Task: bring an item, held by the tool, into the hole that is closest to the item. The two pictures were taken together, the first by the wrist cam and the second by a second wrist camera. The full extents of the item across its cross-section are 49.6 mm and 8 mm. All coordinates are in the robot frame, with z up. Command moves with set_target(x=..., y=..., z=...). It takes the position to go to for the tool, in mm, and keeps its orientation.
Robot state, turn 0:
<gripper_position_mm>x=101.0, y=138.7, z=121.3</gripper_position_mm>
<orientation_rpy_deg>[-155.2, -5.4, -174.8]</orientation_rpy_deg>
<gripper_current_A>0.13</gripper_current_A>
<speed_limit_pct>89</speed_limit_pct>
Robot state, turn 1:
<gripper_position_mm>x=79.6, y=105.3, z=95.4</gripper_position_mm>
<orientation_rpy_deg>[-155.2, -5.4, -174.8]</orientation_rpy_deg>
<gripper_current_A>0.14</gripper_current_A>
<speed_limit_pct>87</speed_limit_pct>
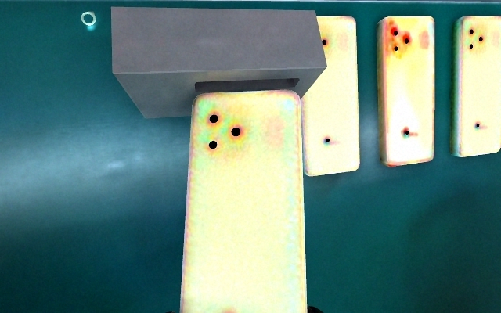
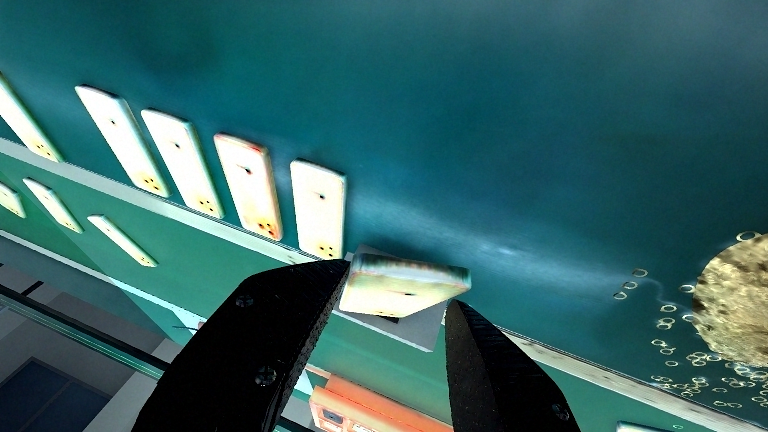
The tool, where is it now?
x=79.6, y=105.3, z=95.4
